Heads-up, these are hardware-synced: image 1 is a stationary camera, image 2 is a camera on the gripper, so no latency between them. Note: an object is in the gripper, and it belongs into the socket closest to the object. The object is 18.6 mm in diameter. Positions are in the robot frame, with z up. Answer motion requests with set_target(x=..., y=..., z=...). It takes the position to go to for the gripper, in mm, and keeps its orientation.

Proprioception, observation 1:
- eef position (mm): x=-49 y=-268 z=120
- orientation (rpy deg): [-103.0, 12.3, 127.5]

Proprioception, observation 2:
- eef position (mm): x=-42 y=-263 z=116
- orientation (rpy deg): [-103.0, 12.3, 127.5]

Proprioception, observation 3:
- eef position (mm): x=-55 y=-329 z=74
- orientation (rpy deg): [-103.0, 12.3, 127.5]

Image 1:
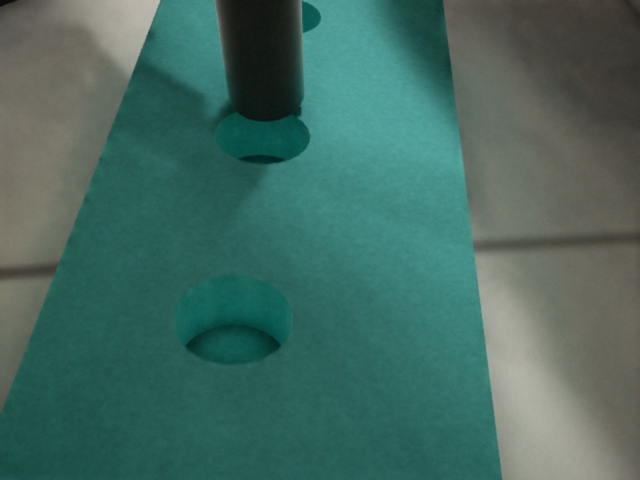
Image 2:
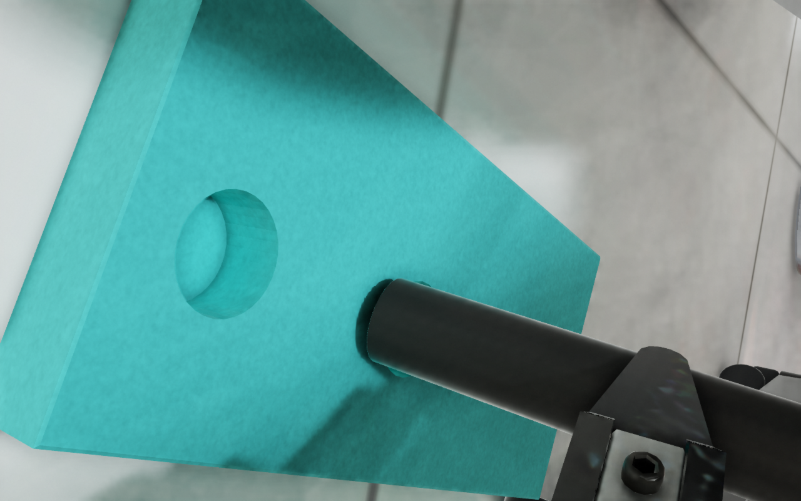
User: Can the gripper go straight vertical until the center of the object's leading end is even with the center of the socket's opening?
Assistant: set_target(x=-55, y=-329, z=71)
